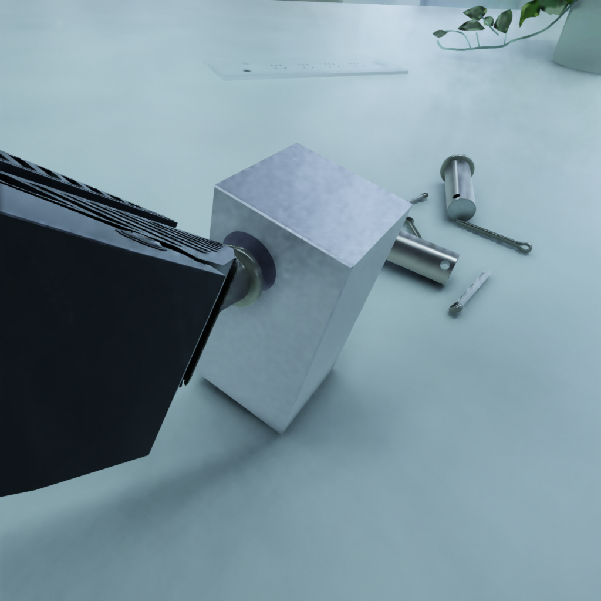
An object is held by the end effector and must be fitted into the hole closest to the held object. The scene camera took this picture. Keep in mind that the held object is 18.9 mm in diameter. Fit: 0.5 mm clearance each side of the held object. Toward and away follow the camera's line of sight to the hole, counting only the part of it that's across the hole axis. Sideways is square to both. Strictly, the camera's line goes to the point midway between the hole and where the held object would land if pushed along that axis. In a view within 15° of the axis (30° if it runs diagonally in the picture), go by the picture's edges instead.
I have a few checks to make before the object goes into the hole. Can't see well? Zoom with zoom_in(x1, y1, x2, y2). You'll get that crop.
zoom_in(180, 200, 320, 340)
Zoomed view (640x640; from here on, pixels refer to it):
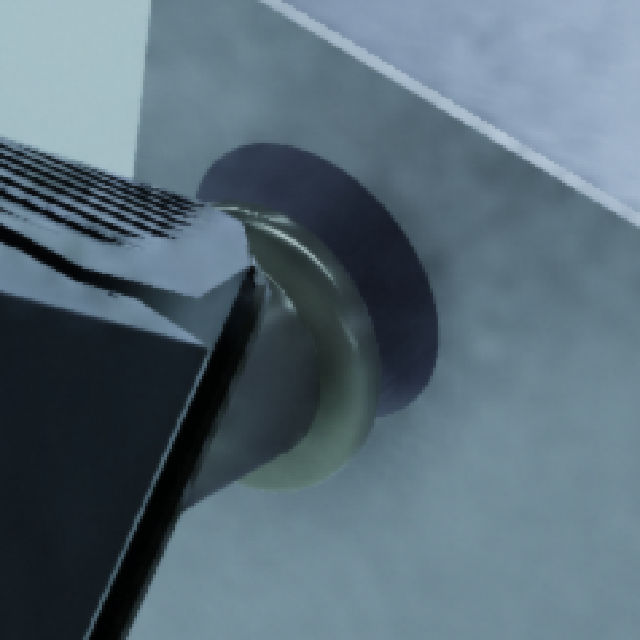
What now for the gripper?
Tilt the object's back end 7.4 degrees toward the bottom of the picture and 8.0 degrees away from the viewer, pivoting on its leading end. Shift the object 0.0010 m toward the top of the picture and 0.0014 m toward the viewer. Then slide it straight in.
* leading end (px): [264, 341]
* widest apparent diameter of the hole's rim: 311 px
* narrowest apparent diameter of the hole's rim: 199 px
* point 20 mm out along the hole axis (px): [99, 444]
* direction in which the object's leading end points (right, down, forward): [0.52, -0.36, 0.78]
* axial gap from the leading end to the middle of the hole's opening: 0.0048 m
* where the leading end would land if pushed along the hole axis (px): [310, 306]
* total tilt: 10.9 degrees
